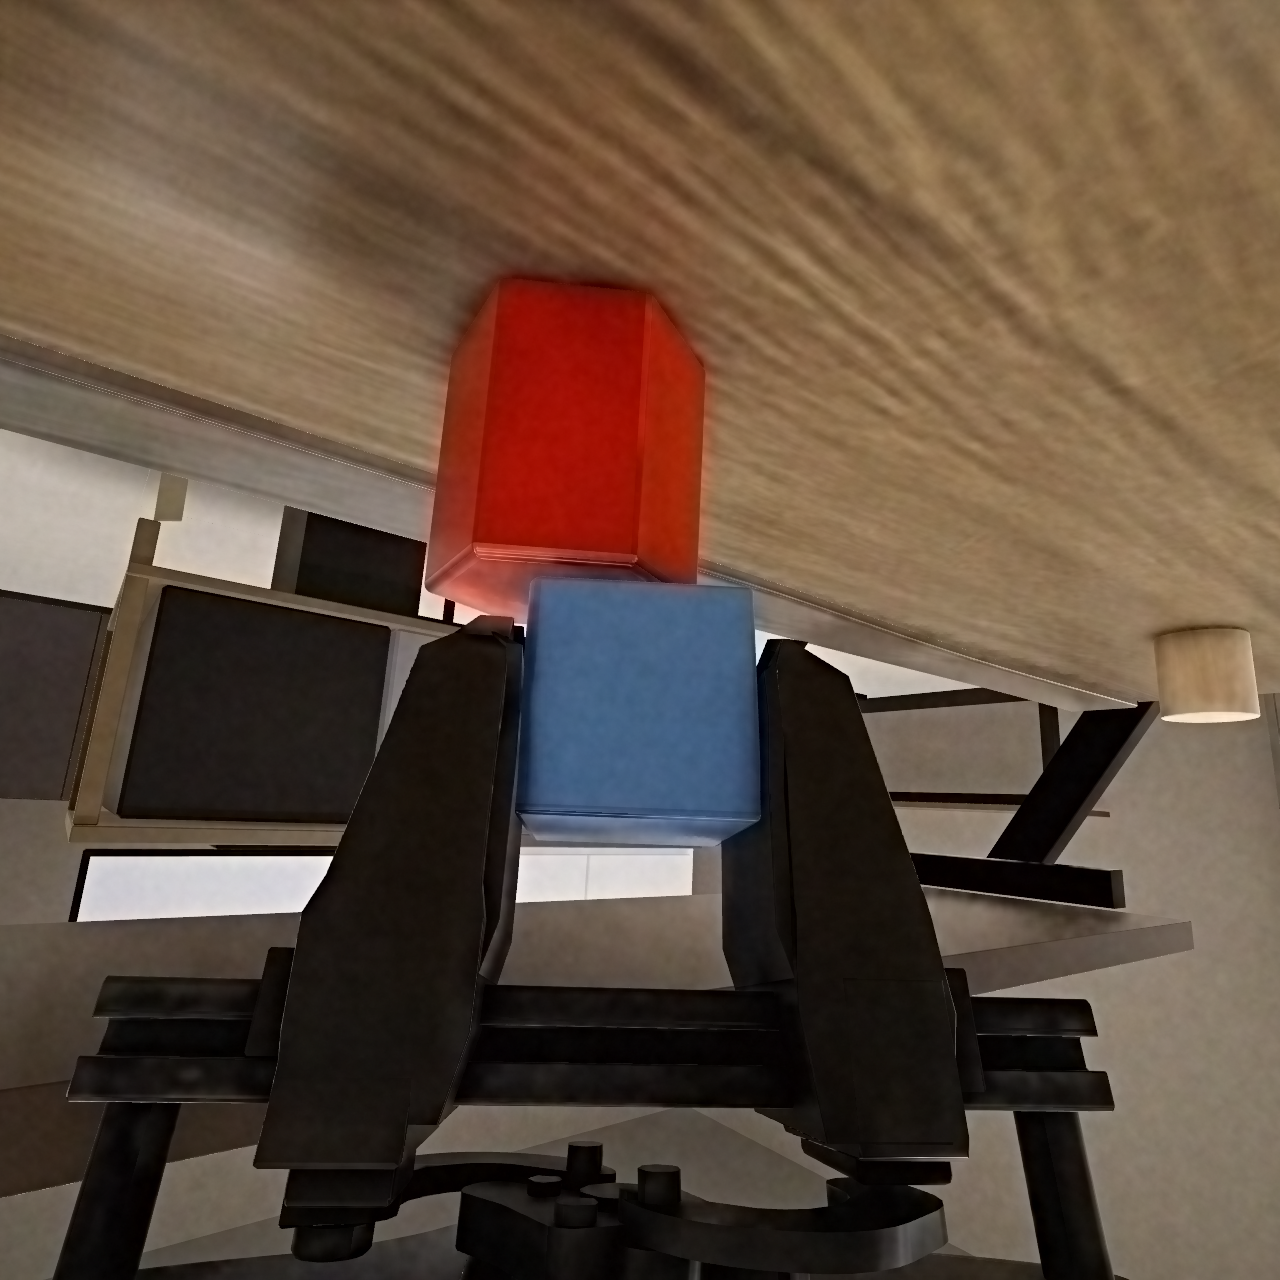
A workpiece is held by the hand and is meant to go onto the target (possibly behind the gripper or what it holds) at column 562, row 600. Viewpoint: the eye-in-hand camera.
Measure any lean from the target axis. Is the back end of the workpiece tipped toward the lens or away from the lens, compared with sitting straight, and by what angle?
Toward the lens, 8.5°
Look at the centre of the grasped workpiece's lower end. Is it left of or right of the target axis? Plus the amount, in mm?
Right, 11.2 mm
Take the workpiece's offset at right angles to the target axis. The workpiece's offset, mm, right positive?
11.2 mm
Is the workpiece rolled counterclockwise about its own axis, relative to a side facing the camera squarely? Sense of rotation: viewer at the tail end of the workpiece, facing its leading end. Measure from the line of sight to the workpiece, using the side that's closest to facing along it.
No
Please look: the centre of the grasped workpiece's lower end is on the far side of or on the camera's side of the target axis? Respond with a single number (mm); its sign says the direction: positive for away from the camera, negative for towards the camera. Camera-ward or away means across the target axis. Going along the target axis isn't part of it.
-8.2
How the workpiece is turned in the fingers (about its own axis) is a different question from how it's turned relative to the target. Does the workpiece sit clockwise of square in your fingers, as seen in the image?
No
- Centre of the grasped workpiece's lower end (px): [635, 625]
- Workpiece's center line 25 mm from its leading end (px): [629, 801]
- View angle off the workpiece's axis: 67.6°
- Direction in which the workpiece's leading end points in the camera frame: [0.03, -0.93, 0.36]
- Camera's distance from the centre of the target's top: 11.4 cm
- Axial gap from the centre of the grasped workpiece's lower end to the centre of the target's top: 5.2 mm
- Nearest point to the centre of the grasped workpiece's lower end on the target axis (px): [559, 633]
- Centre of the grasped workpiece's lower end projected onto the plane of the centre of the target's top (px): [637, 590]
